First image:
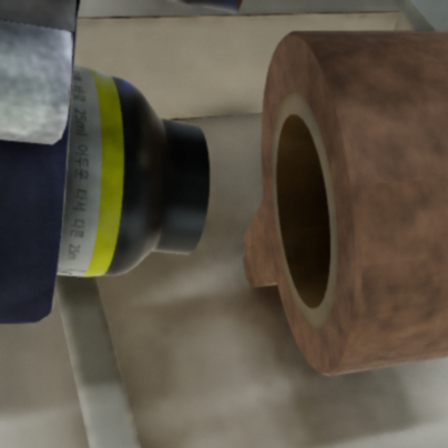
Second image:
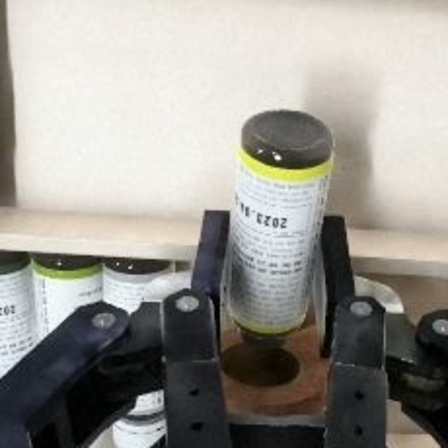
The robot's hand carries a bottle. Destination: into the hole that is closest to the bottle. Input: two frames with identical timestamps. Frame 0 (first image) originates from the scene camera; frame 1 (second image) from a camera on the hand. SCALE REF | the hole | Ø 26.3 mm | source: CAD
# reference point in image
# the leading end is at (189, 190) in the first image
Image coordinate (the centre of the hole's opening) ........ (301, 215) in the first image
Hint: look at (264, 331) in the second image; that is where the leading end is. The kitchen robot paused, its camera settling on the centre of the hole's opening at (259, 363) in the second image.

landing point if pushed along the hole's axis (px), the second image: (259, 372)

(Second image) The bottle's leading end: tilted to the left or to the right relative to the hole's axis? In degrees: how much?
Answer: 0°
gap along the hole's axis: 15.2 mm

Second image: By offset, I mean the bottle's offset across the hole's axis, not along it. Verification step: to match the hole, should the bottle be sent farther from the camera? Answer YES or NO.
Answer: YES

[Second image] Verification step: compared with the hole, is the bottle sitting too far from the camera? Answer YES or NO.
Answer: NO
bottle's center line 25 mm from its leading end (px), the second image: (271, 269)
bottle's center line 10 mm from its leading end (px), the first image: (108, 179)
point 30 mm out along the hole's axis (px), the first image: (73, 234)
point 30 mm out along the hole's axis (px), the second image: (270, 280)
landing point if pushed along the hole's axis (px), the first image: (303, 182)

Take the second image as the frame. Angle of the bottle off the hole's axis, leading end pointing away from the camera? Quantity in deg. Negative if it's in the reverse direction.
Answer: 15

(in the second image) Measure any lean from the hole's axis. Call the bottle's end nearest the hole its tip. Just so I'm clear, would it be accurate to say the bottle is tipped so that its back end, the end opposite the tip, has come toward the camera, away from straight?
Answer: Yes

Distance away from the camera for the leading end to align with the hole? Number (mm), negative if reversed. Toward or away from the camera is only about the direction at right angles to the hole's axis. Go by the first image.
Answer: 3.2

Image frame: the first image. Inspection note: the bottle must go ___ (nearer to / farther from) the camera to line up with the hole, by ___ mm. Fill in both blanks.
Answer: Farther from, 3.2 mm

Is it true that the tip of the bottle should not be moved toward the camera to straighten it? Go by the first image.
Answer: No

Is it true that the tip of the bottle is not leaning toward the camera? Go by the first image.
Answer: Yes
